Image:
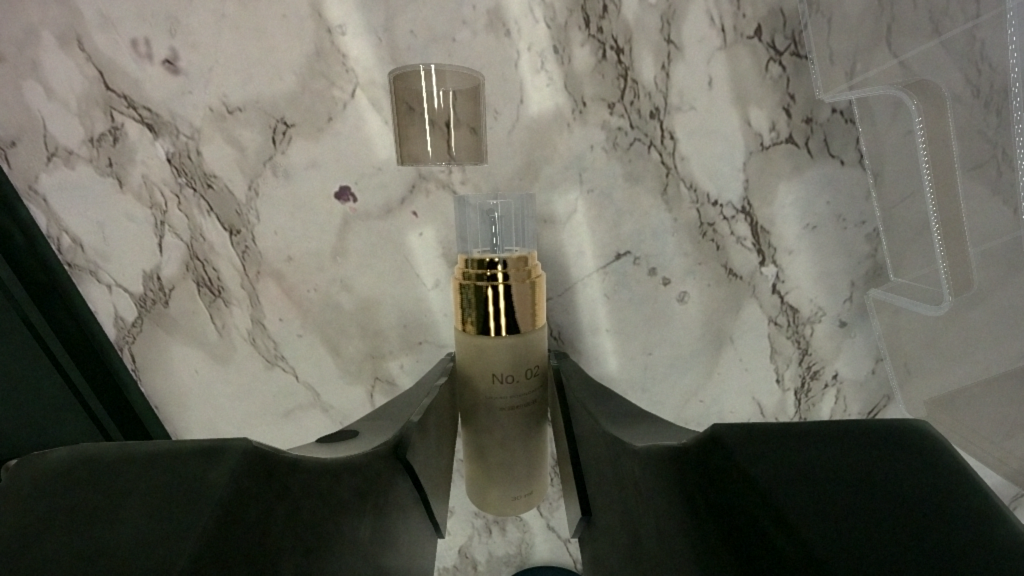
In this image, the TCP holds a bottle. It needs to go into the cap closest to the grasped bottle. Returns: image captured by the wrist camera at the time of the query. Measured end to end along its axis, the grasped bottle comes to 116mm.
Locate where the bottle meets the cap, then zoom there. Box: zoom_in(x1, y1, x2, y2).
zoom_in(380, 80, 780, 480)
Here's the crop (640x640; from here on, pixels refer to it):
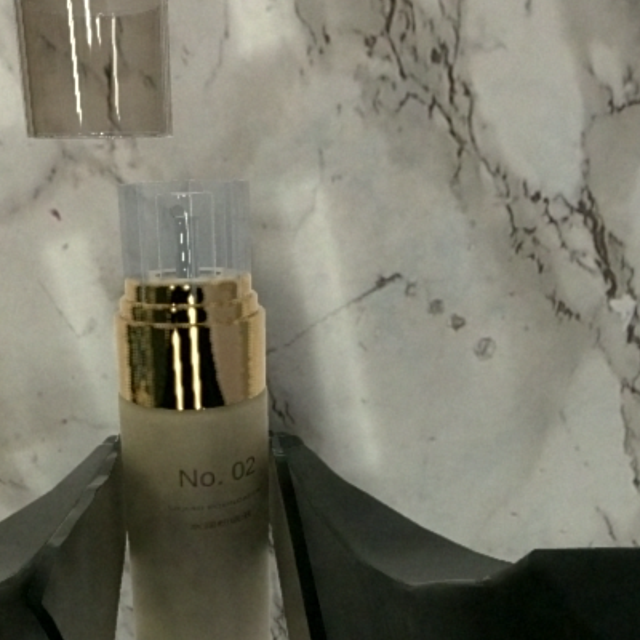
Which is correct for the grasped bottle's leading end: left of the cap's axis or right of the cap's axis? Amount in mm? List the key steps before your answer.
Leading end at (183, 181), cap at (101, 137)
Gap along the axis ≈ 9.5 mm
Pushed straight in, it lands at (182, 134)
Its miss has a component of 80.9 px right
Scale that way ≈ 4.59 px/mm
Offset = 80.9 / 4.59 = 17.6 mm
Answer: Right, 17.6 mm
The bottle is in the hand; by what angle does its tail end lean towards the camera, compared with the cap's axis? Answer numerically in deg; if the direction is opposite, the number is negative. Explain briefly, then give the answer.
Leading end at (183, 181)
50 mm back along its center line: (193, 404)
If it were straight, that would be at (190, 398)
The difference has a component of 7.1 px towards the camera
At about 1.76 px/mm, that's 7.1 / 1.76 = 4.0 mm
Its tail end leans asin(4.0 / 50) = 5° that way, so its leading end points away from the camera
Answer: 5
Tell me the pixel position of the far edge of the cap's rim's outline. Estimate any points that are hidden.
(105, 139)
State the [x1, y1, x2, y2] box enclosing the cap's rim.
[32, 135, 168, 139]
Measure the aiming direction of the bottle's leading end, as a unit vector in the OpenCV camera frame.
[-0.03, -0.97, -0.22]
